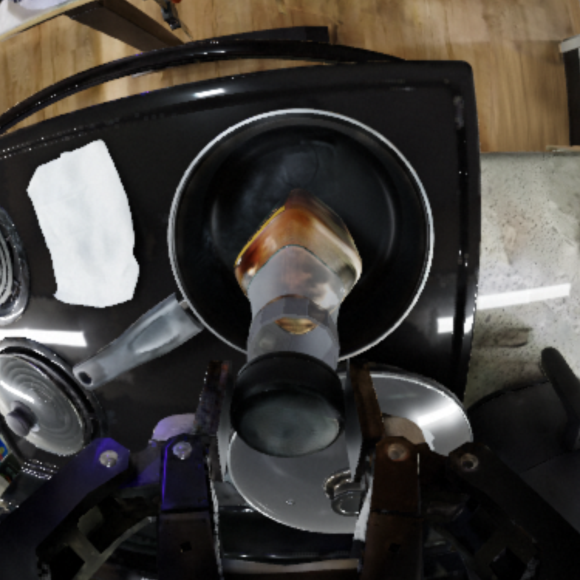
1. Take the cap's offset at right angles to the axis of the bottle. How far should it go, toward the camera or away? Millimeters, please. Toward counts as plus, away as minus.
+12 mm

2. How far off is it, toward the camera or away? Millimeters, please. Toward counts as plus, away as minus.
-12 mm

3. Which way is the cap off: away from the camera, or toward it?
away

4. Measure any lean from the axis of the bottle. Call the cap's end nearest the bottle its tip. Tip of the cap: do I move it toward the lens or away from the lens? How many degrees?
Away from the lens, 4°

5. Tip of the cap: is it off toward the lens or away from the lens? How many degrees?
Toward the lens, 4°
